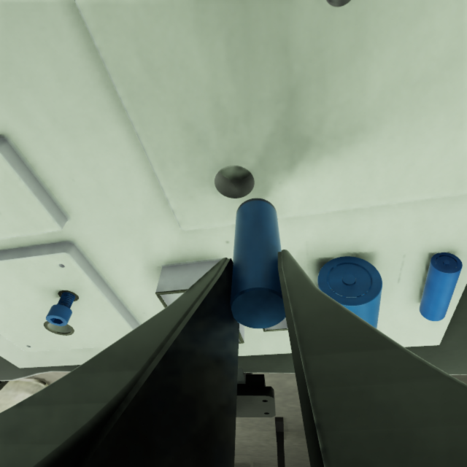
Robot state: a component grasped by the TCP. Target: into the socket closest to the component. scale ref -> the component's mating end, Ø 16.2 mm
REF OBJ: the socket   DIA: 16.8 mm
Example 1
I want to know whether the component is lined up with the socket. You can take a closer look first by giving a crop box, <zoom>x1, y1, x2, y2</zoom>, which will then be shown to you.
<zoom>120, 140, 360, 380</zoom>
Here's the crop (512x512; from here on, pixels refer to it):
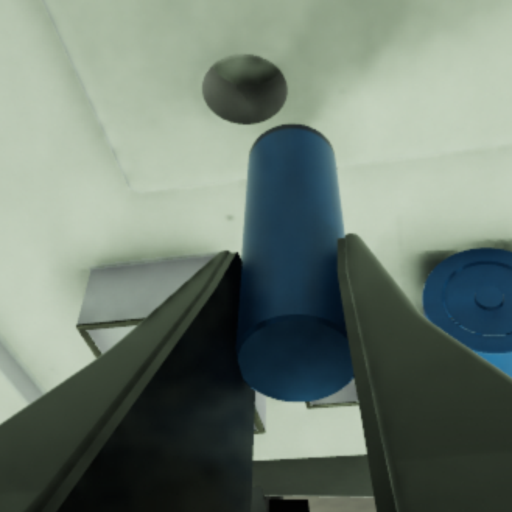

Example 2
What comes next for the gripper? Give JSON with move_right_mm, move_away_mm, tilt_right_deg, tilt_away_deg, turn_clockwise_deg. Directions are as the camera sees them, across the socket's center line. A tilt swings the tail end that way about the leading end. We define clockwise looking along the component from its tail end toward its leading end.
{"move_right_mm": -9.5, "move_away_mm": -3.8, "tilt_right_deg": 0, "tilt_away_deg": 10, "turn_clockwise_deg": 0}

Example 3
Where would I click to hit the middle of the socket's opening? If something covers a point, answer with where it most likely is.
(244, 91)

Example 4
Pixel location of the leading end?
(291, 160)

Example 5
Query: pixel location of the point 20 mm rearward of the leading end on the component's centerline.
(292, 224)

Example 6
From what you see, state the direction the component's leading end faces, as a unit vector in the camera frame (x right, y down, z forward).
[0.05, -0.56, 0.82]

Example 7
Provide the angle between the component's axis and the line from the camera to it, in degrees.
31

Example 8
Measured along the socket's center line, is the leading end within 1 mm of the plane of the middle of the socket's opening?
No

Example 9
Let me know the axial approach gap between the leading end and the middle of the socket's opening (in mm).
16.0

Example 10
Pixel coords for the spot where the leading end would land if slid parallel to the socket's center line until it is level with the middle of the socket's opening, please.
(291, 108)

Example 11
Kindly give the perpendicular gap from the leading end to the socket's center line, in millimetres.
10.2
